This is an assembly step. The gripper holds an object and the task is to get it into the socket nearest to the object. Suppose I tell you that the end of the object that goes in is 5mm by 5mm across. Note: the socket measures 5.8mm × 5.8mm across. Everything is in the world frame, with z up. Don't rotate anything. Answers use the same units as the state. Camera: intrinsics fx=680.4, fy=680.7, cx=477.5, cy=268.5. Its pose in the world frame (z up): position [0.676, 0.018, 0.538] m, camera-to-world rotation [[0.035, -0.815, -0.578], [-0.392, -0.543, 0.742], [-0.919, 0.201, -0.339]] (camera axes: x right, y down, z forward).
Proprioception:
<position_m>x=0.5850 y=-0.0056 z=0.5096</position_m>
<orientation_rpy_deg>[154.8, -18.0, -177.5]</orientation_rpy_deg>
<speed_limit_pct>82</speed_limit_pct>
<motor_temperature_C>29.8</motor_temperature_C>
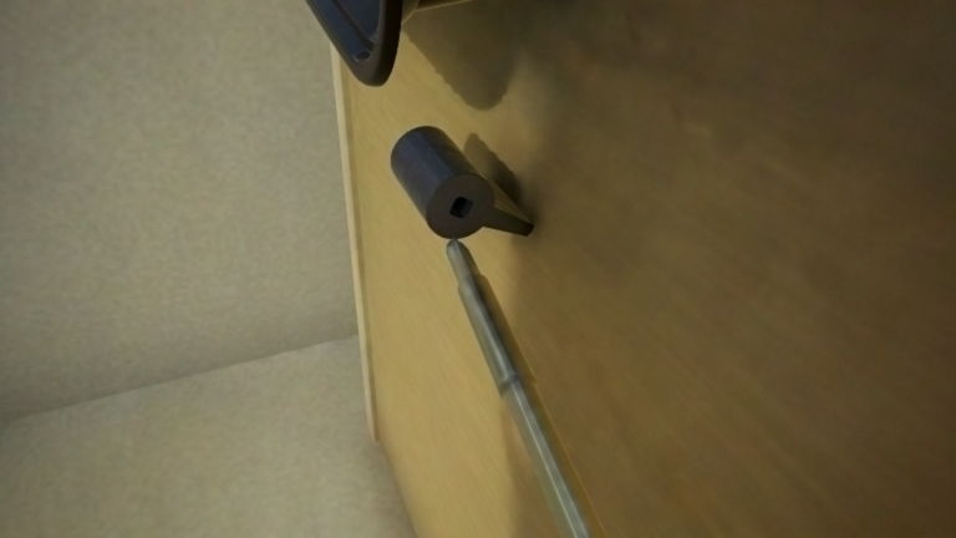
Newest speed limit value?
82%
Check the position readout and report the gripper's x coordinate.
0.5850
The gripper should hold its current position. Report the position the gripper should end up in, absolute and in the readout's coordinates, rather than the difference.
x=0.5850 y=-0.0056 z=0.5096
